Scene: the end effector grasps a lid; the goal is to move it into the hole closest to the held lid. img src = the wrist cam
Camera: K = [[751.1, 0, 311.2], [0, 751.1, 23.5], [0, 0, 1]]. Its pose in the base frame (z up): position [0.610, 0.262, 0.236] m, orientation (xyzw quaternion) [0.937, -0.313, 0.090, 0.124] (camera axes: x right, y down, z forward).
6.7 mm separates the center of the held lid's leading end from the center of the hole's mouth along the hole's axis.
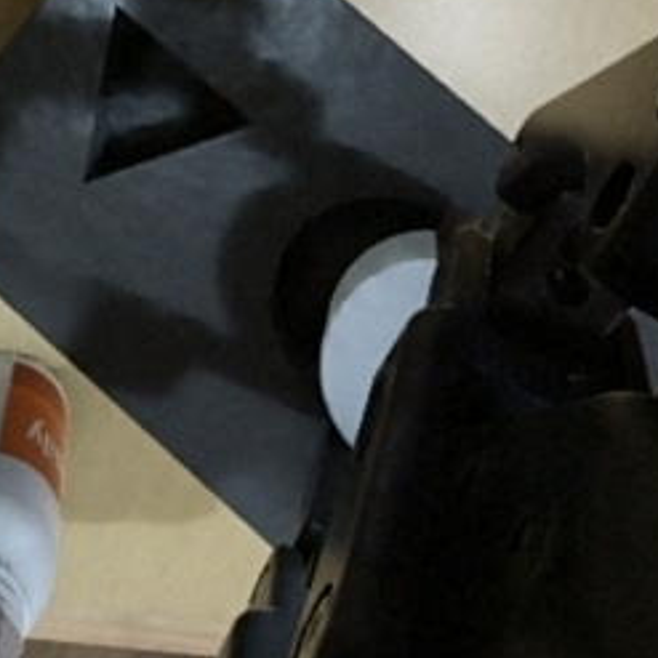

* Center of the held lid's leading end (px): (433, 335)
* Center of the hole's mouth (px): (379, 306)
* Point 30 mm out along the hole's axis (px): (380, 370)
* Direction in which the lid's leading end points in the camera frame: [0.12, -0.02, 0.99]
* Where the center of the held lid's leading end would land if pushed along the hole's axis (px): (430, 322)
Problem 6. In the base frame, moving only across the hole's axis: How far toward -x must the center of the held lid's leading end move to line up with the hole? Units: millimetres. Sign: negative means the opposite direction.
7
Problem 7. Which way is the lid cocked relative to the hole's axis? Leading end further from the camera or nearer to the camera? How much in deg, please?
0.4° nearer
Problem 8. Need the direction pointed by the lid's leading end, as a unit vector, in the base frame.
[0.20, -0.34, -0.92]
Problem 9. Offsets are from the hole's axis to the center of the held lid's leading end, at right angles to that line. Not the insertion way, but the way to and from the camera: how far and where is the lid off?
4 mm too far from the camera
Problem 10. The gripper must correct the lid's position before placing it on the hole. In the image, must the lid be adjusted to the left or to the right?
To the left
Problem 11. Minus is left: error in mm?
11 mm
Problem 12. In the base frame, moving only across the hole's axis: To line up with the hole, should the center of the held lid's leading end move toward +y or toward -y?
+y
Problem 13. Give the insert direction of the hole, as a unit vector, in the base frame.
[0.16, -0.33, -0.93]
